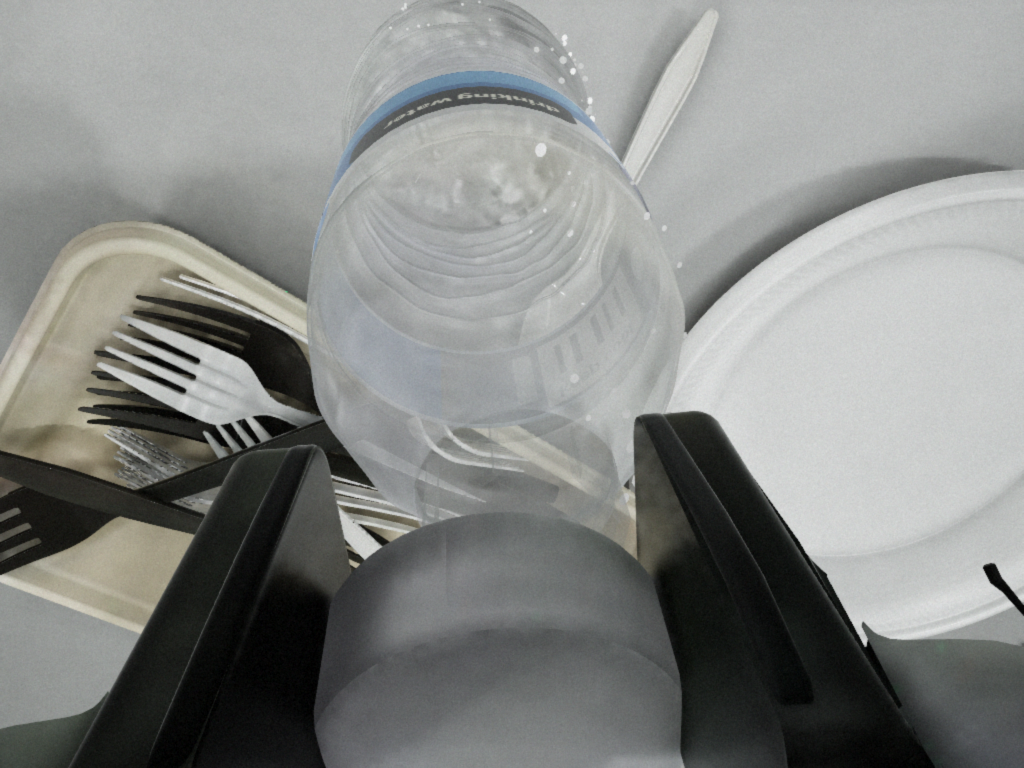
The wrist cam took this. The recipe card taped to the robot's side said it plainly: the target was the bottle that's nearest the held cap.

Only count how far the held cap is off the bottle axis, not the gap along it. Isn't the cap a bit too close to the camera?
Yes

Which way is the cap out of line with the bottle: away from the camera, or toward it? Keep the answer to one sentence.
It is out of line toward the camera.

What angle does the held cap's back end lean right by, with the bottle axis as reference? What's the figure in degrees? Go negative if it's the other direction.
0

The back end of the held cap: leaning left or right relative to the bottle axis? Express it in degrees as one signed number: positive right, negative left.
0

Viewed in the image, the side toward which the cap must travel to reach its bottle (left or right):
Right
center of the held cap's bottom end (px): (494, 632)
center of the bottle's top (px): (523, 546)
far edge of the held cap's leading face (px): (508, 732)
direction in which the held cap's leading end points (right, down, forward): [-0.08, -0.55, 0.83]
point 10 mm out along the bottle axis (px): (533, 616)
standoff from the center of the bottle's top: 1.8 cm
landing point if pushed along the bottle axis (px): (483, 499)
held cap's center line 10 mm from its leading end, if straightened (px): (503, 735)
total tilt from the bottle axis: 1°
